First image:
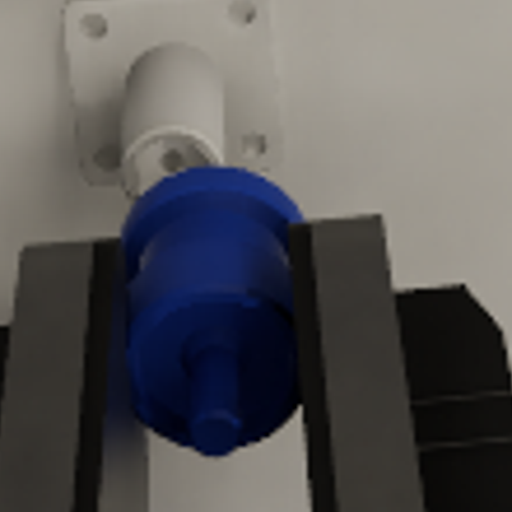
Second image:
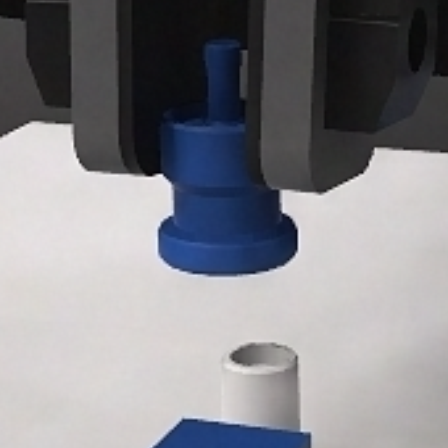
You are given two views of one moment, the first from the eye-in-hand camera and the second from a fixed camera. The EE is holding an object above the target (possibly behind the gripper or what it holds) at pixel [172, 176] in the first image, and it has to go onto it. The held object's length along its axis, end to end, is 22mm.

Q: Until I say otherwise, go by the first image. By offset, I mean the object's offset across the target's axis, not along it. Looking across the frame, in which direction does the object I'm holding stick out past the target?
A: To the right.

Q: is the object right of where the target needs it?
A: yes
